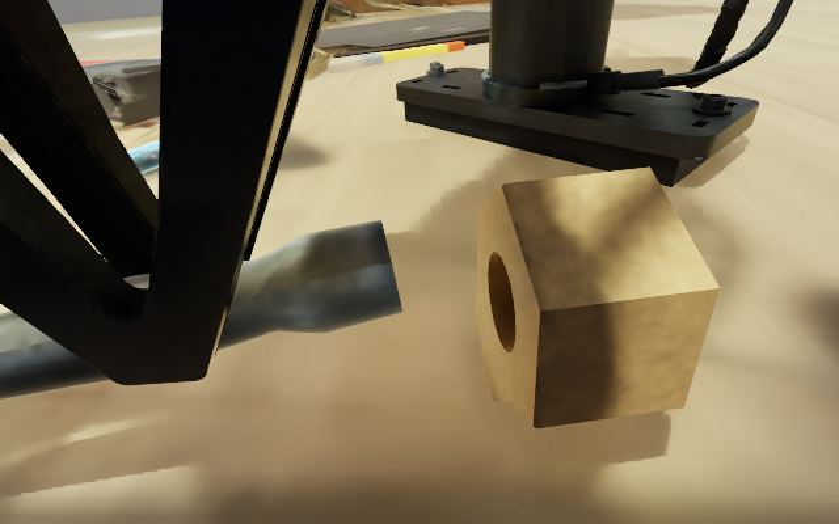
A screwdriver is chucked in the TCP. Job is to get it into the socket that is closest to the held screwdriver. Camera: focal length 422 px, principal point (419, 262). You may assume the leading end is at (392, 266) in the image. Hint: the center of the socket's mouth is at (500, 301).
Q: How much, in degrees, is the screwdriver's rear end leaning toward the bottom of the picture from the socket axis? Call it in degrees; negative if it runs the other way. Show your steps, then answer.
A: Leading end at (392, 266)
50 mm back along its center line: (102, 333)
If it were straight, that would be at (101, 301)
The difference has a component of 32.0 px toward the bottom of the picture
At about 5.89 px/mm, that's 32.0 / 5.89 = 5.4 mm
Its rear end leans asin(5.4 / 50) = 6° that way, so its leading end points toward the top of the picture
Final answer: 6
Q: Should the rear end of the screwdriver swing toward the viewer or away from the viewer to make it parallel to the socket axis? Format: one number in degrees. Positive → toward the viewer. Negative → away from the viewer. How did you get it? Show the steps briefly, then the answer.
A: If it were straight, the screwdriver would be seen about 91° from end-on
It's seen about 89° from end-on
Its rear end leans 91 - 89 = 2° toward the viewer, so its leading end points away from the viewer
Final answer: -2
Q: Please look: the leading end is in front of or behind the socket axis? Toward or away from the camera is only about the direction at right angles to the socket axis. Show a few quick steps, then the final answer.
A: Leading end at (392, 266), socket at (500, 301)
Gap along the axis ≈ 19.6 mm
Pushed straight in, it lands at (500, 252)
Its miss has a component of 6.8 px toward the viewer
Scale that way ≈ 1.28 px/mm
Offset = 6.8 / 1.28 = 5.3 mm
Final answer: in front
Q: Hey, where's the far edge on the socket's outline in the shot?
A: (489, 300)
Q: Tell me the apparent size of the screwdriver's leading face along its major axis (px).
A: 95
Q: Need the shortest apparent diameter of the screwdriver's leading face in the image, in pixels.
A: 2
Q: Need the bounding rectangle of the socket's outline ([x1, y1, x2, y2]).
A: [488, 251, 515, 352]
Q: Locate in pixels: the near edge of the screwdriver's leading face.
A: (391, 262)
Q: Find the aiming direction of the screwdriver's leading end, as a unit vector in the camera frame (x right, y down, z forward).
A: [0.97, -0.23, 0.07]
